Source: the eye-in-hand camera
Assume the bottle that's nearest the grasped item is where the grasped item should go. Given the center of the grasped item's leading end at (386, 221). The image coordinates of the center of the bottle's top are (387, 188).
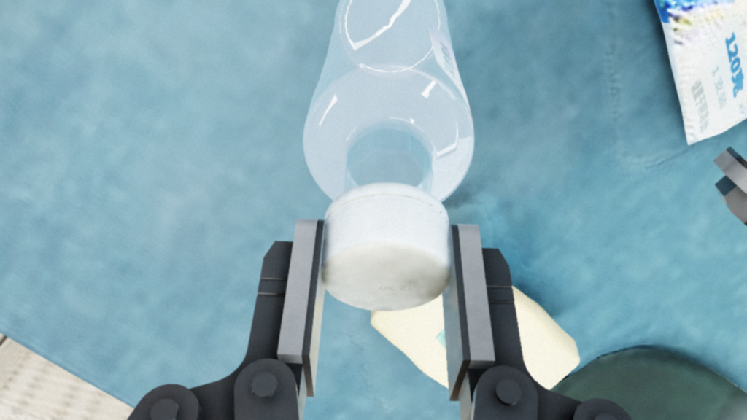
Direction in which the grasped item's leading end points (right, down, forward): [0.02, -0.79, 0.62]

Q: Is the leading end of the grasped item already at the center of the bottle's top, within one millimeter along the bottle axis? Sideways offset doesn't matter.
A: No
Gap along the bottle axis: 18.8 mm
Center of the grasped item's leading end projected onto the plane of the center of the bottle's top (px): (386, 186)
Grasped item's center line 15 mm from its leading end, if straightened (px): (386, 255)

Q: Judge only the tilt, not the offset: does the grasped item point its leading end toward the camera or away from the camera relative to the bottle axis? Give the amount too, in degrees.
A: Toward, 20.8°

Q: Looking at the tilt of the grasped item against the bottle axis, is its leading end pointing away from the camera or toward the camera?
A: Toward

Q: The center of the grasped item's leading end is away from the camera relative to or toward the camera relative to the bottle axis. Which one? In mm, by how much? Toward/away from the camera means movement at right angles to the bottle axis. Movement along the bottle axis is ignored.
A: Toward, 0.7 mm

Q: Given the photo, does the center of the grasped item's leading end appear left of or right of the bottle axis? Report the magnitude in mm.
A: Left, 0.4 mm

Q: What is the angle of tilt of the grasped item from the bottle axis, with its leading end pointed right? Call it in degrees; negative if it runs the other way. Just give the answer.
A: 0.1
